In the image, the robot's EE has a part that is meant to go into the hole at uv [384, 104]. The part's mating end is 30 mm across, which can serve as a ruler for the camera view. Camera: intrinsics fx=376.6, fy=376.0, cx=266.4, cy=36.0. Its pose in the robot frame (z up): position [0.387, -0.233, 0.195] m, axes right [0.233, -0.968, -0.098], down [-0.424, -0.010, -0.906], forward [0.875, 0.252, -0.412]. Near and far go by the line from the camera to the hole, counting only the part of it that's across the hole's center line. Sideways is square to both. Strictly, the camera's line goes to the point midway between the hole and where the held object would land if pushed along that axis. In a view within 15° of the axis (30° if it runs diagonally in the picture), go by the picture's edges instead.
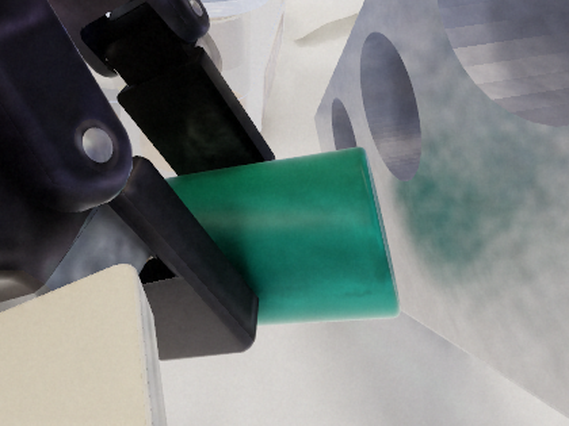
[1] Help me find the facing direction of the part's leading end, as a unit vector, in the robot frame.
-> [0.13, -0.97, 0.20]
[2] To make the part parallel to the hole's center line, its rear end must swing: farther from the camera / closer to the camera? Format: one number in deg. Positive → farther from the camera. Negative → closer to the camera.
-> -16.9
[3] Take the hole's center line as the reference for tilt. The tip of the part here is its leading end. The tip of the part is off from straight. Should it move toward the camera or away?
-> away
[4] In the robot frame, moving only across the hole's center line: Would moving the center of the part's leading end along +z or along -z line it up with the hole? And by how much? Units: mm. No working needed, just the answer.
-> 16.4 mm +z
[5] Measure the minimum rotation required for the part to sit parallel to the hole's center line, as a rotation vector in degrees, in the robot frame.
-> [11, 4, 13]
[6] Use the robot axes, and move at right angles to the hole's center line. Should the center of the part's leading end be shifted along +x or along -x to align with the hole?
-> +x
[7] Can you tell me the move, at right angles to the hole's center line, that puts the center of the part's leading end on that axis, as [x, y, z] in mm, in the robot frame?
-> [14.5, 5.4, 16.4]
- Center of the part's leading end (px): (382, 223)
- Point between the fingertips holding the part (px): (233, 245)
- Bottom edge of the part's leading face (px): (402, 313)
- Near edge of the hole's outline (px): (412, 87)
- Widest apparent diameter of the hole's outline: 153 px
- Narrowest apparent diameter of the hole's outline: 52 px
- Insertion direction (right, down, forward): [0.99, -0.14, 0.07]
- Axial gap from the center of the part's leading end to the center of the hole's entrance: 6.5 mm
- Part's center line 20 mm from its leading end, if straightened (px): (281, 240)
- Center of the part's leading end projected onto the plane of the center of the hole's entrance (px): (413, 217)
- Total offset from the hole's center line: 22.6 mm
